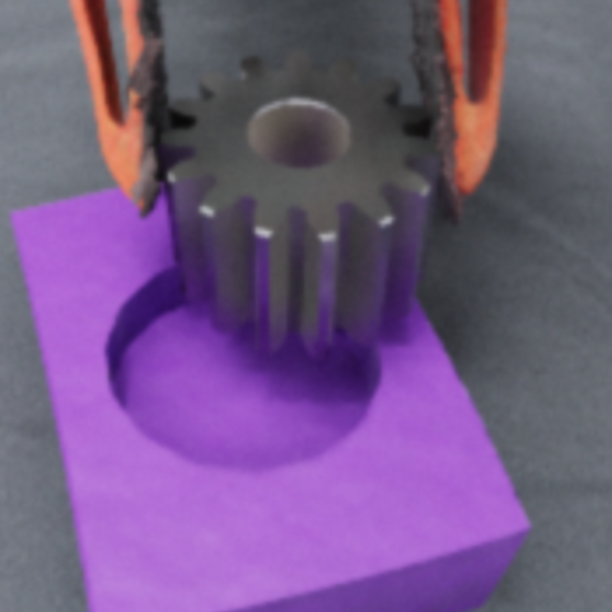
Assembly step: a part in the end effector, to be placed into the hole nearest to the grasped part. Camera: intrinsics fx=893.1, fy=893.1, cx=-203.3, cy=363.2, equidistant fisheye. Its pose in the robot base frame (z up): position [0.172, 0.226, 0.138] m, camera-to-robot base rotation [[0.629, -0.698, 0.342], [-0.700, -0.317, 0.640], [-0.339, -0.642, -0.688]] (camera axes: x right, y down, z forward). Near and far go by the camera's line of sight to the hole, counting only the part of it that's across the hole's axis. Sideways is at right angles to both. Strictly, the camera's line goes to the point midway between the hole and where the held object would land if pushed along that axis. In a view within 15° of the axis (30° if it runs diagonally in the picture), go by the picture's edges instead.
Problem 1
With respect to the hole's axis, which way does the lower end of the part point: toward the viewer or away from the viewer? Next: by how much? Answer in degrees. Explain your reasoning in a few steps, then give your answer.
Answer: If it were straight, the part would be seen about 47° from end-on
It's seen about 44° from end-on
Its tail end leans 47 - 44 = 3° toward the viewer, so its lower end points away from the viewer
=> 3 degrees away
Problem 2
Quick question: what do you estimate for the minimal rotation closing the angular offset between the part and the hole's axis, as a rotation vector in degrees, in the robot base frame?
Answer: [1, 3, 0]
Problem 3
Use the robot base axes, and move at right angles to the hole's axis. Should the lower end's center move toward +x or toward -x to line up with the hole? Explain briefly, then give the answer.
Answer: Move to the right ≈ -8.5 mm, along [0.31, -0.95, 0.00]
Move away from the viewer ≈ -14.4 mm, along [0.95, 0.31, 0.00]
x: -8.5 × 0.31 + -14.4 × 0.95 = -16.3 mm
=> -x
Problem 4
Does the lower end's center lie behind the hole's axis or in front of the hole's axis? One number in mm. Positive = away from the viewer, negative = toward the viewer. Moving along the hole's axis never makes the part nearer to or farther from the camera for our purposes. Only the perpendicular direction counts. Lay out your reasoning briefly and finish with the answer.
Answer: Lower end at (299, 256), hole at (243, 350)
Gap along the axis ≈ 7.6 mm
Pushed straight in, it lands at (297, 289)
Its miss has a component of 64.6 px away from the viewer
Scale that way ≈ 4.5 px/mm
Offset = 64.6 / 4.5 = 14.4 mm
=> 14.4
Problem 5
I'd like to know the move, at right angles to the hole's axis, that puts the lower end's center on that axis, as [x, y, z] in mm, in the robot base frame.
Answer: [-16.3, 3.6, 0.0]
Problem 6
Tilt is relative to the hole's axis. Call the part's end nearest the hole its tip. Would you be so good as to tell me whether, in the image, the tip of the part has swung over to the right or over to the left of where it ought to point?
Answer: It has swung 2° over to the right.
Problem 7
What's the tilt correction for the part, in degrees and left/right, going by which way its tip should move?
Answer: 2° left
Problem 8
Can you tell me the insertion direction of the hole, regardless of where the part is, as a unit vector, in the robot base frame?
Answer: [0.00, 0.00, -1.00]
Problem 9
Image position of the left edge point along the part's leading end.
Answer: (175, 252)
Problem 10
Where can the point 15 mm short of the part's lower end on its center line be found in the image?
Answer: (300, 187)
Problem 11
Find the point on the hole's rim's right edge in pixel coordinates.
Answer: (381, 362)
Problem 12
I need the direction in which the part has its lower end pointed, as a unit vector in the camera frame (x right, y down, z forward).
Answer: [0.39, 0.61, 0.69]
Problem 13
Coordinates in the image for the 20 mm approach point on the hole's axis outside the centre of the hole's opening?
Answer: (246, 258)
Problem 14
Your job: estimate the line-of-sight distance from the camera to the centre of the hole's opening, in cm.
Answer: 14.8 cm
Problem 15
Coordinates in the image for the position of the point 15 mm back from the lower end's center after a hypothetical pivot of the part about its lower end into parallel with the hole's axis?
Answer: (303, 184)
